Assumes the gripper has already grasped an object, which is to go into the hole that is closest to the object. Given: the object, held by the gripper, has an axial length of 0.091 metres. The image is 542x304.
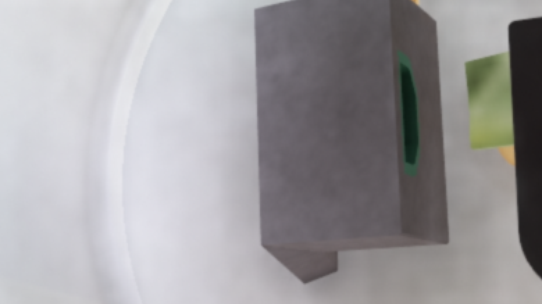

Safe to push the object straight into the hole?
Yes. It's lined up and straight, so slide it straight in.
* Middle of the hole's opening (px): (410,115)
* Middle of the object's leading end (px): (469,107)
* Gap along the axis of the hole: 12.2 mm
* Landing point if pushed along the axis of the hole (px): (410,116)
